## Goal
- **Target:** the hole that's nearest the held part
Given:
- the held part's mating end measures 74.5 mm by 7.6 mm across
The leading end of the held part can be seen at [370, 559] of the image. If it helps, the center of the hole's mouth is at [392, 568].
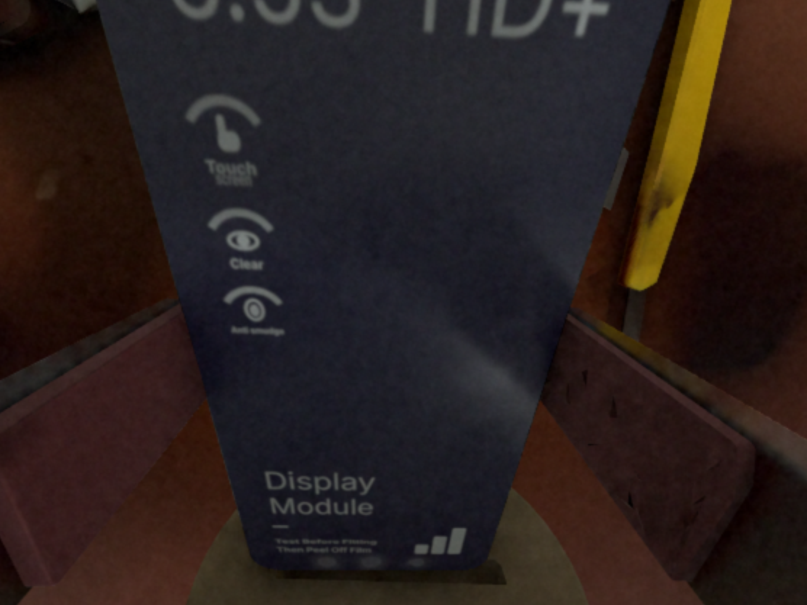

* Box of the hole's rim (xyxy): [276, 553, 503, 584]
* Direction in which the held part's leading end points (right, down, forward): [-0.05, 0.86, 0.50]
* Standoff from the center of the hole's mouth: 3.6 mm
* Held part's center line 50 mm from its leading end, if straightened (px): [376, 440]
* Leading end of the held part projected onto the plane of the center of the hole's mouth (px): [369, 566]
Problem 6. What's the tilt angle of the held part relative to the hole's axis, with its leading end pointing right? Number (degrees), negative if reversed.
0
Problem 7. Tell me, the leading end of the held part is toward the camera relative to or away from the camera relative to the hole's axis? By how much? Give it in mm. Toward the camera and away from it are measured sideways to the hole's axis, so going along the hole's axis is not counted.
0.0 mm
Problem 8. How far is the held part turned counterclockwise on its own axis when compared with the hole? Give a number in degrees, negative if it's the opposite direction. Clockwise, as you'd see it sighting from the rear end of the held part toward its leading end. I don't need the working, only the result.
1
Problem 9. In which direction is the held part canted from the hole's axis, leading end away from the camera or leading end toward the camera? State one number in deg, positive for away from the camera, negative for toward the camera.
7
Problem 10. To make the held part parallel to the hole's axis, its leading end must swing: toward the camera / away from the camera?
Toward
